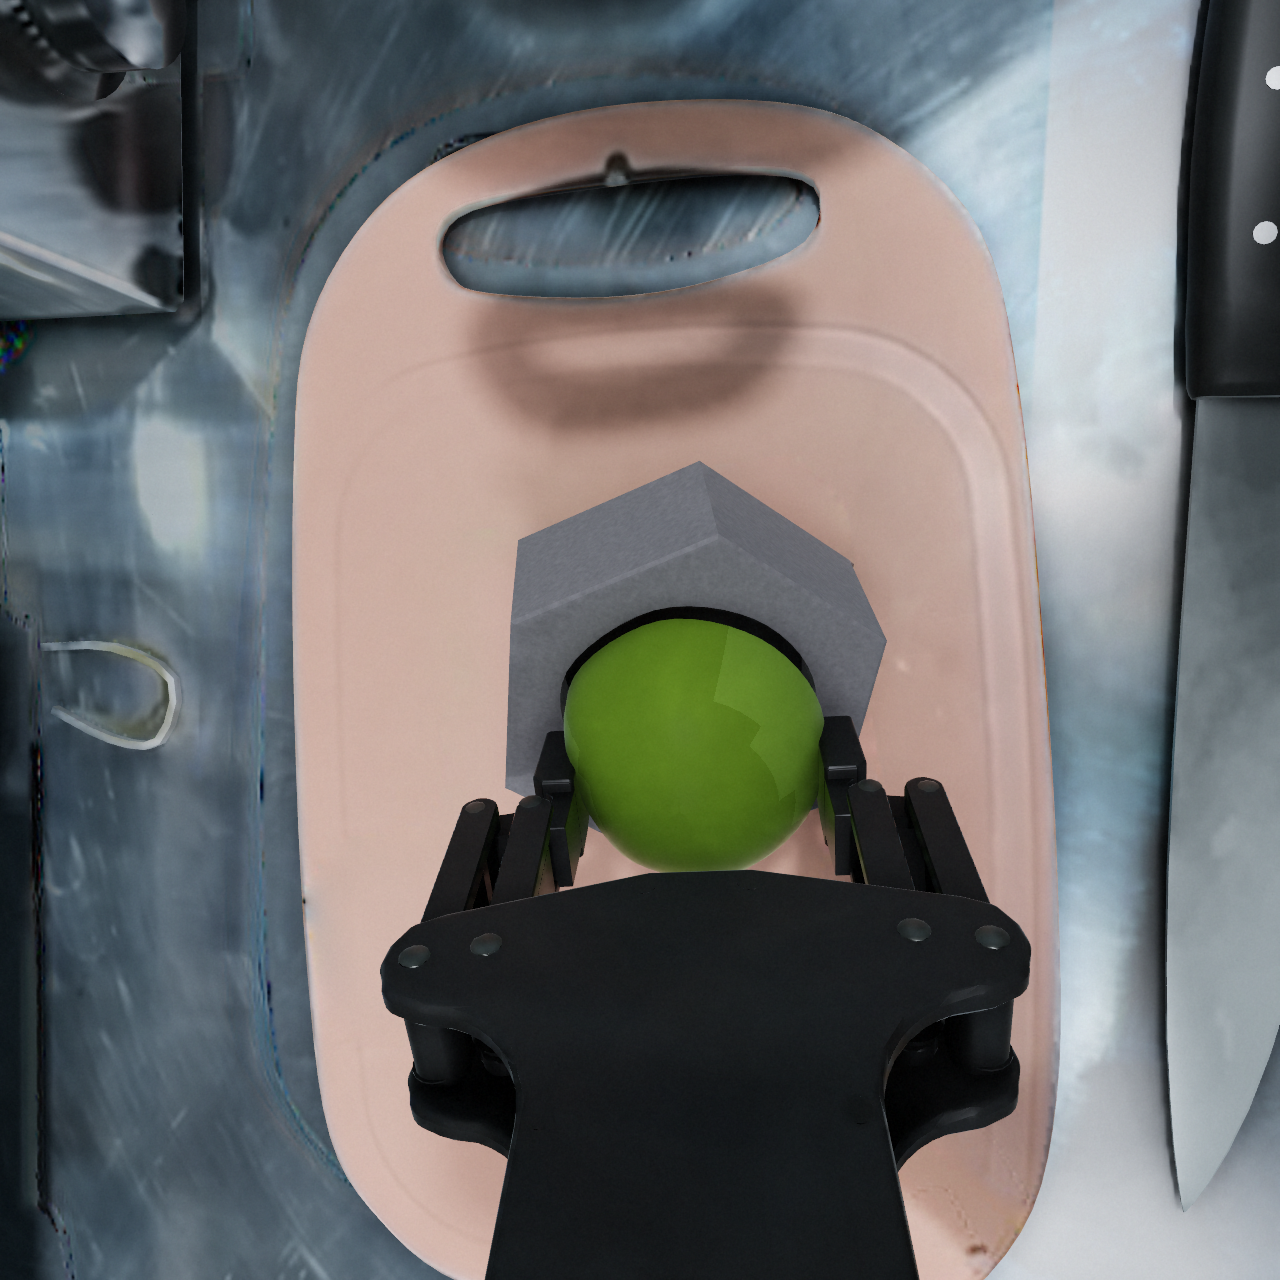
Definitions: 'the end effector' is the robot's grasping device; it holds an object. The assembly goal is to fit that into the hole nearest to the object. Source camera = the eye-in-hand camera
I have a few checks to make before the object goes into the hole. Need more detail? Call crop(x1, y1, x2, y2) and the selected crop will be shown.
crop(470, 600, 920, 1050)
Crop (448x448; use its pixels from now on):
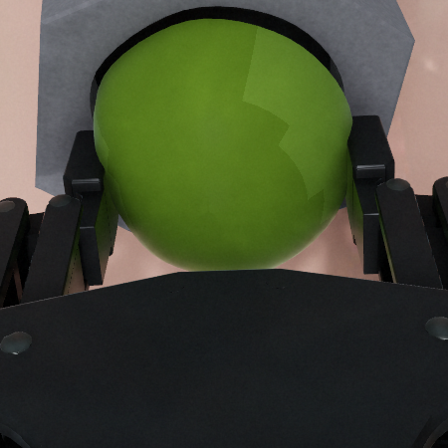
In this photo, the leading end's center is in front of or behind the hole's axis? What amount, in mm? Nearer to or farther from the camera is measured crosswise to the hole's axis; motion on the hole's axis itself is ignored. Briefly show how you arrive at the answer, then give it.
Leading end at x=223, y=137, hole at x=217, y=118
Gap along the axis ≈ 5.9 mm
Pushed straight in, it lands at x=220, y=119
Its miss has a component of 1.7 px away from the viewer
Scale that way ≈ 3.66 px/mm
Offset = 1.7 / 3.66 = 0.5 mm
So: behind, 0.5 mm
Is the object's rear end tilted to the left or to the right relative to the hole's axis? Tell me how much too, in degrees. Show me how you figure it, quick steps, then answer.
Leading end at x=223, y=137
20 mm back along its center line: x=216, y=196
If it were straight, that would be at x=233, y=205
The difference has a component of 15.1 px to the left
At about 5.26 px/mm, that's 15.1 / 5.26 = 2.9 mm
Its rear end leans asin(2.9 / 20) = 8° that way, so its leading end points to the right
So: left, 8 degrees
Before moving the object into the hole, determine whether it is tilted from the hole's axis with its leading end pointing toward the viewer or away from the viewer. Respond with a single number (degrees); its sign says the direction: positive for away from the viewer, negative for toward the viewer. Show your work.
Leading end at x=223, y=137
20 mm back along its center line: x=216, y=196
If it were straight, that would be at x=233, y=205
The difference has a component of 10.0 px toward the viewer
At about 3.84 px/mm, that's 10.0 / 3.84 = 2.6 mm
Its rear end leans asin(2.6 / 20) = 7° that way, so its leading end points away from the viewer
So: +7
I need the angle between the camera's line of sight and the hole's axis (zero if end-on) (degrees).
39 degrees
